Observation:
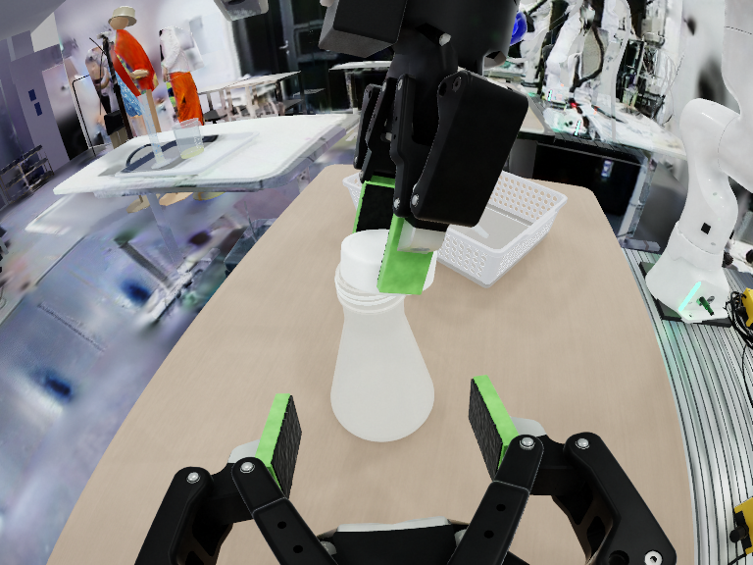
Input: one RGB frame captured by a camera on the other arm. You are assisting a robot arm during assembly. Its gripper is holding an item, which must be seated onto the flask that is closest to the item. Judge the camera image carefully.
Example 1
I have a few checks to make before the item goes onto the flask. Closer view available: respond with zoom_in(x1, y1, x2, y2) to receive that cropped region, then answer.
zoom_in(290, 250, 460, 420)
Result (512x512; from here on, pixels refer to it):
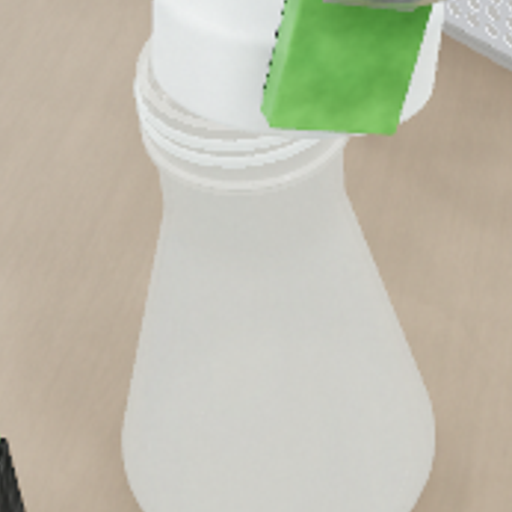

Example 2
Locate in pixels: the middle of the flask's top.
[241, 58]

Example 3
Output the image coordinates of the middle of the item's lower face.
[292, 71]

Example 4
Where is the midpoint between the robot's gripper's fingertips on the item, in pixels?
[274, 60]

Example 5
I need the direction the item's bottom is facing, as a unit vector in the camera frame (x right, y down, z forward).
[-0.06, 0.88, 0.47]

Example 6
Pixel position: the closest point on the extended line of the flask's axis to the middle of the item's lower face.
[237, 12]

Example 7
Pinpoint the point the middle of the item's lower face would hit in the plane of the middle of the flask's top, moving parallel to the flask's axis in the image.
[295, 118]

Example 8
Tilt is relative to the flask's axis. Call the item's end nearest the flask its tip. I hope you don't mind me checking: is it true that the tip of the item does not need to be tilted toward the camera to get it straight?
Yes

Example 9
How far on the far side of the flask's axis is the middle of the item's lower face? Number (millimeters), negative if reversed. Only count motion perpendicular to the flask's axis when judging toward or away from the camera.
-20.8

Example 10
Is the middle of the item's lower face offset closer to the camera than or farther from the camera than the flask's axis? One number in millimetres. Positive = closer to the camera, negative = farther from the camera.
20.8
